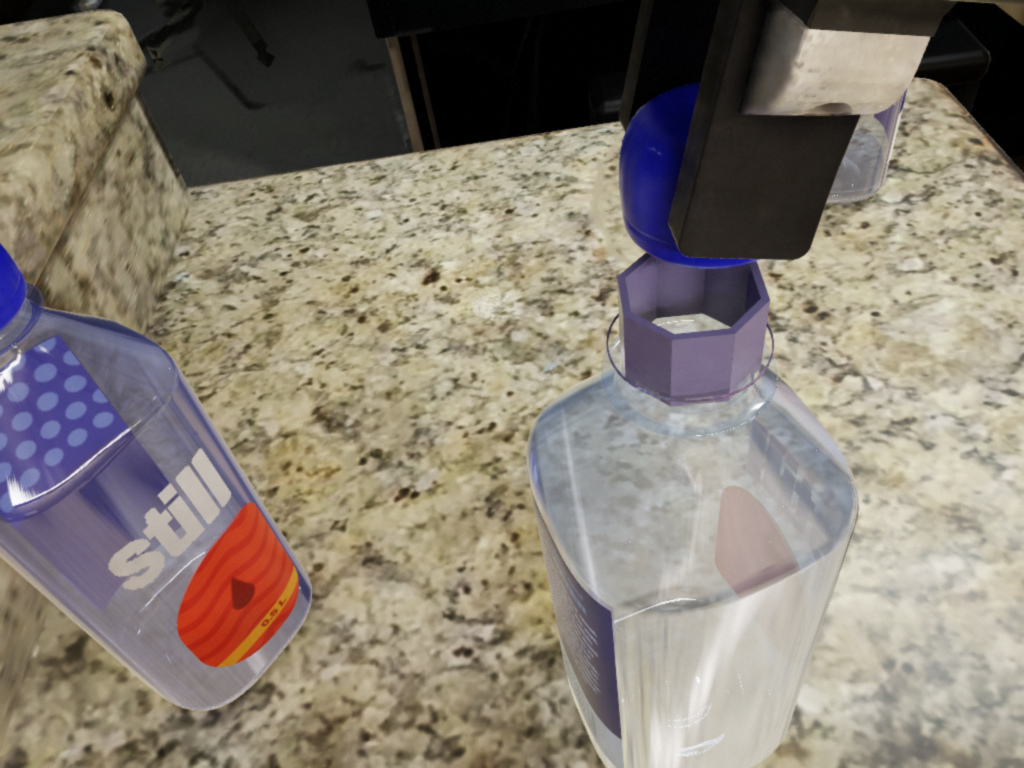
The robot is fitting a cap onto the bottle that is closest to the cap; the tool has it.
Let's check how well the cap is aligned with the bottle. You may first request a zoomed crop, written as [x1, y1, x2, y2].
[540, 30, 860, 350]
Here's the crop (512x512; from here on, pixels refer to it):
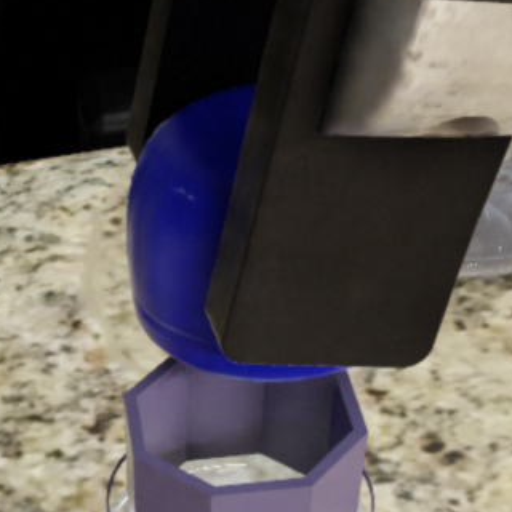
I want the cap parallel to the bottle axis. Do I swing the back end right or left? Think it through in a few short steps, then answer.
Lower end at [274, 304]
10 mm back along its center line: [276, 224]
If it were straight, that would be at [279, 227]
The difference has a component of 3.0 px left
At about 9.61 px/mm, that's 3.0 / 9.61 = 0.3 mm
Its back end leans asin(0.3 / 10) = 2° that way, so its lower end points right
Answer: Right
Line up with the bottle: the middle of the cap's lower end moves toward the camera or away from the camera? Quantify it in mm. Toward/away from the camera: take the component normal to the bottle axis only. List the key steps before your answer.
Lower end at [274, 304], bottle at [241, 412]
Gap along the axis ≈ 4.6 mm
Pushed straight on, it lands at [272, 337]
Its miss has a component of 75.8 px away from the camera
Scale that way ≈ 5.73 px/mm
Offset = 75.8 / 5.73 = 13.2 mm
Answer: Toward, 13.2 mm
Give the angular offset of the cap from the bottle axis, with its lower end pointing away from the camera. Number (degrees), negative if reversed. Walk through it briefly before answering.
If it were straight, the cap would be seen about 54° from end-on
It's seen about 57° from end-on
Its back end leans 57 - 54 = 3° away from the camera, so its lower end points toward the camera
Answer: -3
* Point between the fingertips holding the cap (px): [254, 248]
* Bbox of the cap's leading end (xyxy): [135, 232, 420, 387]
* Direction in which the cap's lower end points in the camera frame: [0.15, 0.71, 0.68]
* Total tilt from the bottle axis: 4 degrees
